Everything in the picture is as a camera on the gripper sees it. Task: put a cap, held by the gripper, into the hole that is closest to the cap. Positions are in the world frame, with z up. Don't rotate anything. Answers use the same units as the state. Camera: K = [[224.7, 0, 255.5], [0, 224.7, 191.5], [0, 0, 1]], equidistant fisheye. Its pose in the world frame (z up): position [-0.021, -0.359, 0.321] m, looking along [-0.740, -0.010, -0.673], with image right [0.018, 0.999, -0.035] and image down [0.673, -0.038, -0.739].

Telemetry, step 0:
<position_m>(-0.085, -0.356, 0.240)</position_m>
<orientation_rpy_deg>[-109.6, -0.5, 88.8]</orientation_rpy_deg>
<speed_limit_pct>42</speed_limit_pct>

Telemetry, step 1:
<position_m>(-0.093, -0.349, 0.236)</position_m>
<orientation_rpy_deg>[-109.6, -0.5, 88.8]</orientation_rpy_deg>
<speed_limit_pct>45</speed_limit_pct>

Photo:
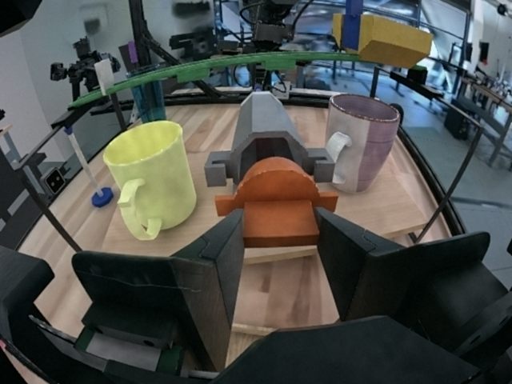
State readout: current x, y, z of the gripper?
(-0.093, -0.349, 0.236)
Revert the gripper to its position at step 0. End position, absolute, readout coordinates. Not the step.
(-0.085, -0.356, 0.240)
